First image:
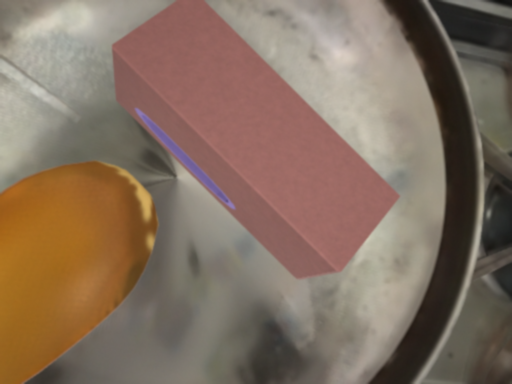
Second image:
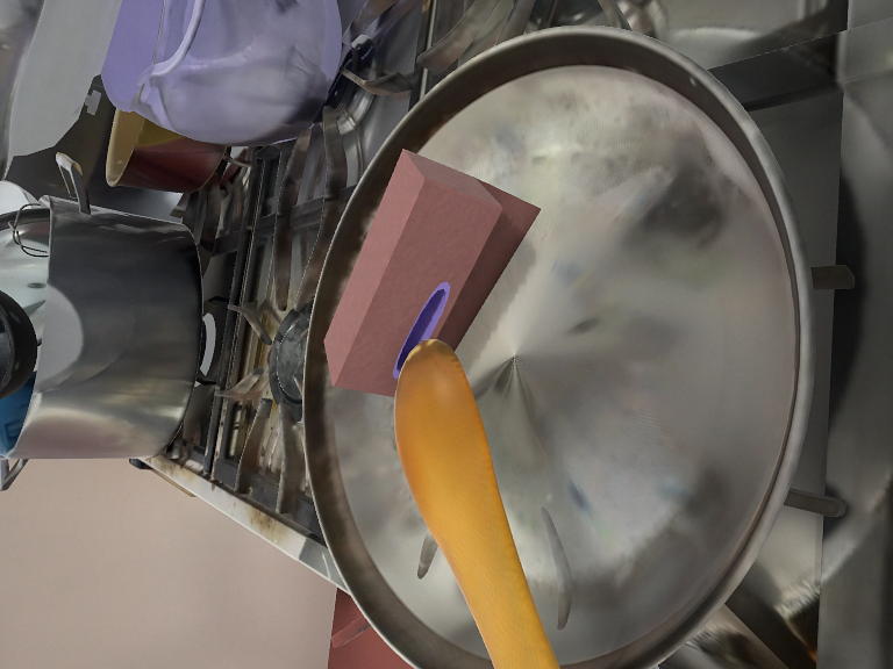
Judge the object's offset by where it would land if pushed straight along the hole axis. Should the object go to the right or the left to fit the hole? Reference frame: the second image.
It should go to the right.
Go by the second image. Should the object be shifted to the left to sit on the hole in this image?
No
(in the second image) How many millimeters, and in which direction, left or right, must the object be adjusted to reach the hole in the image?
8.7 mm, right
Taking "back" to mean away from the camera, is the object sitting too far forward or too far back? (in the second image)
too far forward
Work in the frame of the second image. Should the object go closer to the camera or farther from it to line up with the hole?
Farther
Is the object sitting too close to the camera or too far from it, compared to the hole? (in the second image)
Too close
